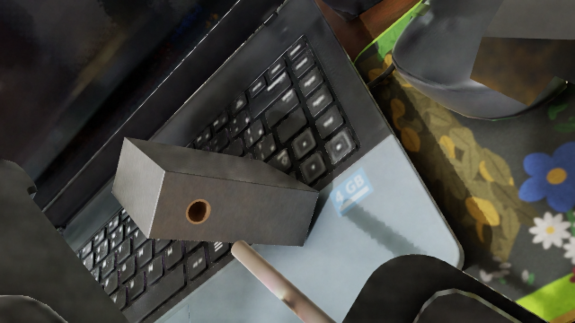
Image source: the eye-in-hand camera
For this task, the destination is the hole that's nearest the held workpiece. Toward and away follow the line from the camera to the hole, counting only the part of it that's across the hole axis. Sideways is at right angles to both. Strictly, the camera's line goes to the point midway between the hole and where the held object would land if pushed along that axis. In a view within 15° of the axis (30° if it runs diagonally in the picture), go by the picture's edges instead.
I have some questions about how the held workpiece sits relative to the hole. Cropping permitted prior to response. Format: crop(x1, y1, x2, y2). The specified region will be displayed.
crop(150, 170, 300, 320)
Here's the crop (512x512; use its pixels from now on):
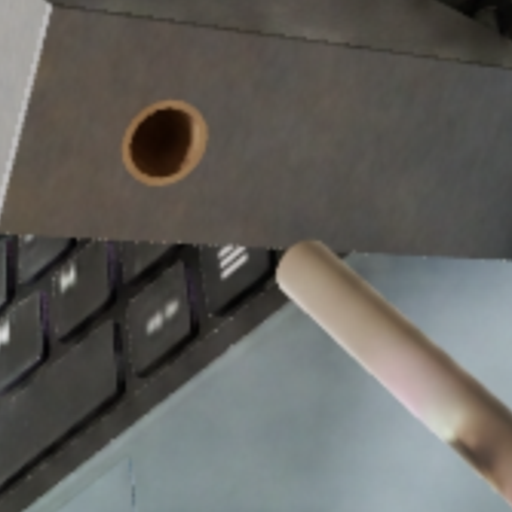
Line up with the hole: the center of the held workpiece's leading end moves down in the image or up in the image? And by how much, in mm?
0.0 mm
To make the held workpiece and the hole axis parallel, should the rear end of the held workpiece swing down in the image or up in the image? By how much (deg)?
0°
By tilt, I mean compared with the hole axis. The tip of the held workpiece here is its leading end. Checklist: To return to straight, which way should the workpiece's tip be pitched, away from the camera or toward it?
The tip should be pitched 7° away from the camera.
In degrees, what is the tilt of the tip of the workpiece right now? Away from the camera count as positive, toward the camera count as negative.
-7°
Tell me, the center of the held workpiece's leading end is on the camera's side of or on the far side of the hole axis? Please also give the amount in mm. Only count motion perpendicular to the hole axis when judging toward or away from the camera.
far side, 8.7 mm
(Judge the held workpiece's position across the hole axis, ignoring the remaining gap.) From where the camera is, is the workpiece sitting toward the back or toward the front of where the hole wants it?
back
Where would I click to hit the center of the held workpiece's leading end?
(297, 262)
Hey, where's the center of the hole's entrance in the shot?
(165, 143)
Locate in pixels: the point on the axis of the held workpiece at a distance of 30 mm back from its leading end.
(460, 410)
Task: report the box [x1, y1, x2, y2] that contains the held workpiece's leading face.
[271, 235, 323, 288]
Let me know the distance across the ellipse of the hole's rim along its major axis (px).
76 px
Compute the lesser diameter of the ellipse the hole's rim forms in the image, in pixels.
63 px
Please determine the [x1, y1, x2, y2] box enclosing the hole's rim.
[129, 107, 199, 178]
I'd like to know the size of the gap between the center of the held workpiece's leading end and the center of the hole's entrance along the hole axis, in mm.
22.8 mm
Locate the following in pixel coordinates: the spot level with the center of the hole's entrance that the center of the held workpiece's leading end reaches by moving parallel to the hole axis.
(211, 184)
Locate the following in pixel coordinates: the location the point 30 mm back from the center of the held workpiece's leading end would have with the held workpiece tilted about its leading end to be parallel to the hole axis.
(441, 390)
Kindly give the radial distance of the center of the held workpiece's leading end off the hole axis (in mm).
8.7 mm
